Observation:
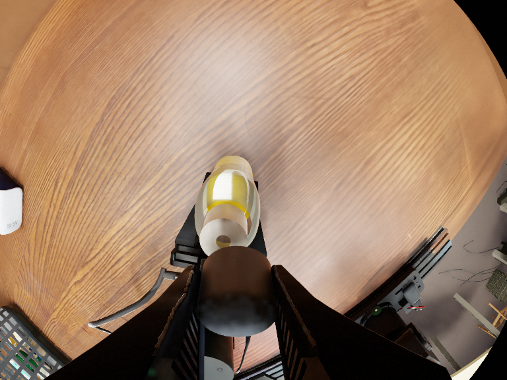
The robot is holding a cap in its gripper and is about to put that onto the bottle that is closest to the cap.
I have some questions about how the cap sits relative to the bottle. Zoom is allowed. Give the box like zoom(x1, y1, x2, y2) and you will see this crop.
zoom(130, 160, 320, 350)
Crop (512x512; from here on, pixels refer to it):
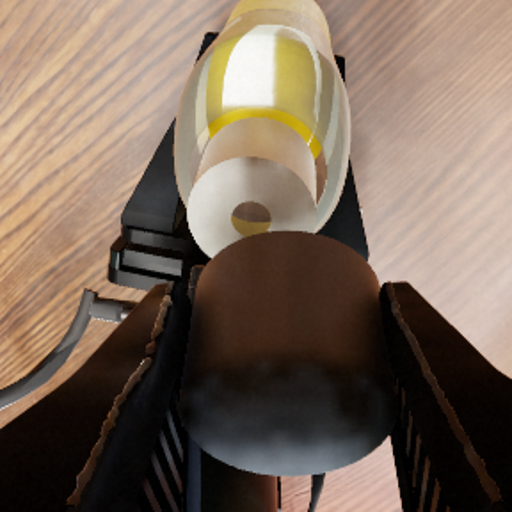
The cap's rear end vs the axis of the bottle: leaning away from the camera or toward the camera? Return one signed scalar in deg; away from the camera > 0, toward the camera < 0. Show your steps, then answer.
Leading end at [288, 304]
20 mm back along its center line: [288, 393]
If it were straight, that would be at [288, 379]
The difference has a component of 14.4 px away from the camera
At about 4.88 px/mm, that's 14.4 / 4.88 = 3.0 mm
Its rear end leans asin(3.0 / 20) = 9° that way, so its leading end points toward the camera
Answer: 9
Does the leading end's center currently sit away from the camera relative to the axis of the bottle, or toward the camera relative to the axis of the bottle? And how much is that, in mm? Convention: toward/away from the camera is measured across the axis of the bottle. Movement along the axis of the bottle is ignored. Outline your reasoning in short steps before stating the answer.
Leading end at [288, 304], bottle at [251, 219]
Gap along the axis ≈ 21.2 mm
Pushed straight on, it lands at [289, 245]
Its miss has a component of 22.8 px away from the camera
Scale that way ≈ 4.35 px/mm
Offset = 22.8 / 4.35 = 5.2 mm
Answer: away, 5.2 mm
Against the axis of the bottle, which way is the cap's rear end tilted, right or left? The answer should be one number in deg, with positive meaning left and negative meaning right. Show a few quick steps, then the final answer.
Leading end at [288, 304]
20 mm back along its center line: [288, 393]
If it were straight, that would be at [288, 379]
The difference has a component of 1.8 px right
At about 6.84 px/mm, that's 1.8 / 6.84 = 0.3 mm
Its rear end leans asin(0.3 / 20) = 1° that way, so its leading end points left
Answer: -1
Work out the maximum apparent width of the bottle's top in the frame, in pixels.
130 px
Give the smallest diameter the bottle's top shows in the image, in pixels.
114 px
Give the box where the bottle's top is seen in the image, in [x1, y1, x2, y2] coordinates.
[187, 159, 316, 274]
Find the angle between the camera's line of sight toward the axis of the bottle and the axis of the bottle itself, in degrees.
27 deg
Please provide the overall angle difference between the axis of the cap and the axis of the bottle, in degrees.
9 deg
